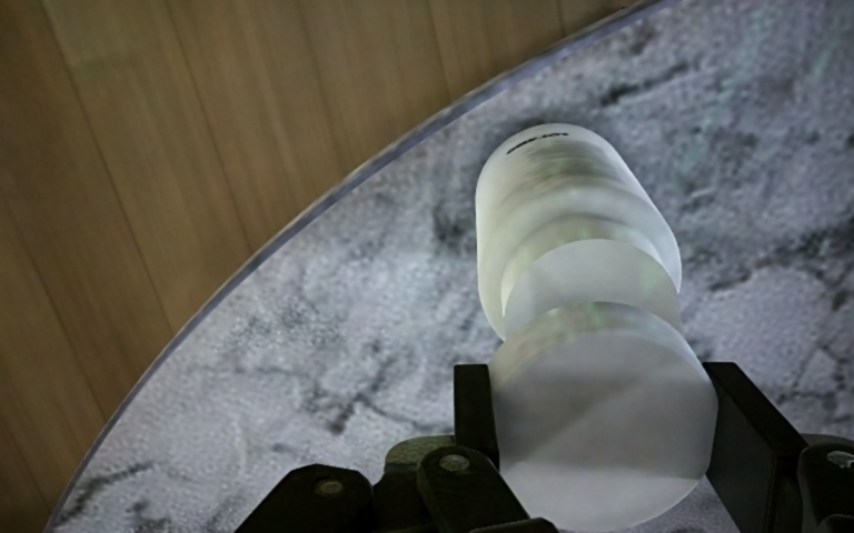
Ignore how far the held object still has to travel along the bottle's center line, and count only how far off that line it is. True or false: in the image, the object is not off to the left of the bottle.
False

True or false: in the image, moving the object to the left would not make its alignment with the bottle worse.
False

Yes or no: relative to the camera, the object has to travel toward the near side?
Yes

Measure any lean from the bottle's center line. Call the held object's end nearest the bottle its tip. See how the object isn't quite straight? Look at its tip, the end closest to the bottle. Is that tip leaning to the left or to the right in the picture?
Left

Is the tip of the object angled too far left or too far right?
Too far left

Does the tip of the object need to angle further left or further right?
Further right
